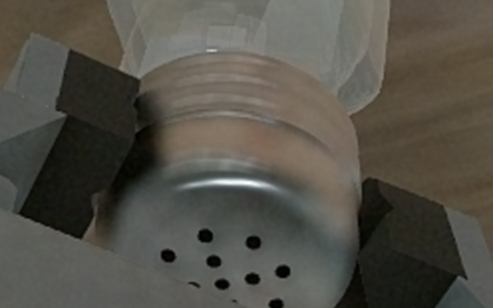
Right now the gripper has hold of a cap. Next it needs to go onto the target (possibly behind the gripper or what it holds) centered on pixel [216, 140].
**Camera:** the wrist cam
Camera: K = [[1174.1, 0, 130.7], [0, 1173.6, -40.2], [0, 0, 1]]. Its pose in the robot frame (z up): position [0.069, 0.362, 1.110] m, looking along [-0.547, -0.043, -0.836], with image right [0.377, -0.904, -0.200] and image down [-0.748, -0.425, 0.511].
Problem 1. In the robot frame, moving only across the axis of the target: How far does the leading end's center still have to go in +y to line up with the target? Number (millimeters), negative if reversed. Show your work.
Move right ≈ -2.2 mm, along [0.27, -0.96, 0.00]
Move away from the camera ≈ 0.1 mm, along [-0.96, -0.27, 0.00]
y: -2.2 × -0.96 + 0.1 × -0.27 = 2.1 mm
So: 2.1

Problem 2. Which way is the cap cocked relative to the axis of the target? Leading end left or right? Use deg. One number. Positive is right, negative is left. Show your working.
Leading end at (230, 153)
20 mm back along its center line: (223, 268)
If it were straight, that would be at (208, 265)
The difference has a component of 15.4 px right
At about 8.73 px/mm, that's 15.4 / 8.73 = 1.8 mm
Its back end leans asin(1.8 / 20) = 5° that way, so its leading end points left
So: -5

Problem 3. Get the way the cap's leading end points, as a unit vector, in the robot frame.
[-0.03, 0.08, -1.00]

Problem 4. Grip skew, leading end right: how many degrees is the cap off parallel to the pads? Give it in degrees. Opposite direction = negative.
0

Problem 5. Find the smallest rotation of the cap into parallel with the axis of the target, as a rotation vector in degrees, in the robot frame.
[-5, -2, 0]

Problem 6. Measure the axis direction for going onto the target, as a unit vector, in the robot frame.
[0.00, 0.00, -1.00]

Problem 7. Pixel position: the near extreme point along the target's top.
(234, 48)

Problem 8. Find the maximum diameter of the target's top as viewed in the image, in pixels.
230 px

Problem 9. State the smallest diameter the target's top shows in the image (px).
174 px

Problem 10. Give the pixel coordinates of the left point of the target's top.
(103, 115)

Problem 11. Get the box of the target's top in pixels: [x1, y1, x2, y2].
[103, 46, 331, 226]

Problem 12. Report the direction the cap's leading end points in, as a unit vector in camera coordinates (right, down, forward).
[0.11, -0.52, 0.85]

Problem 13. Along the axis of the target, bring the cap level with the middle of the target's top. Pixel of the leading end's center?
(232, 143)

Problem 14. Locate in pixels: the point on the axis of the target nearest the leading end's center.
(213, 150)
